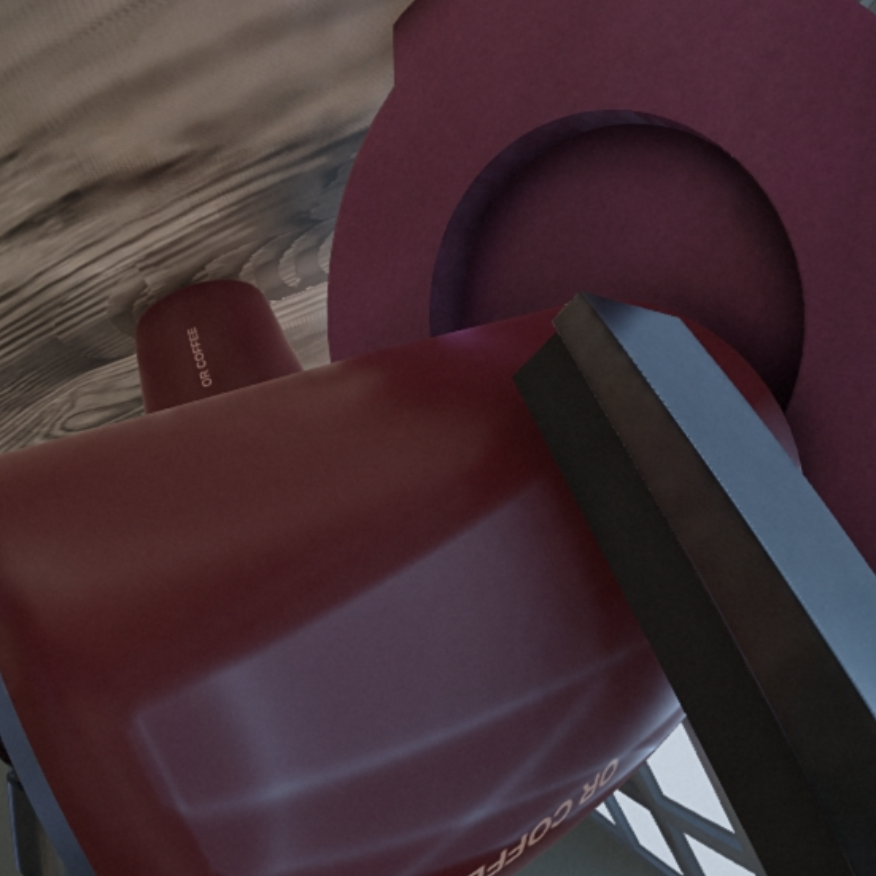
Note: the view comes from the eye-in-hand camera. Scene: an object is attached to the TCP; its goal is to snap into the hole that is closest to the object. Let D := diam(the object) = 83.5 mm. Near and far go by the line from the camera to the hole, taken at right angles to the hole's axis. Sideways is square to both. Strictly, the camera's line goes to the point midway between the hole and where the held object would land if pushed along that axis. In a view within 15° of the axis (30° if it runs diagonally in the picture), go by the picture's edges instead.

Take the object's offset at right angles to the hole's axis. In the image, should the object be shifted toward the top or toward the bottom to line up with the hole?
Toward the top
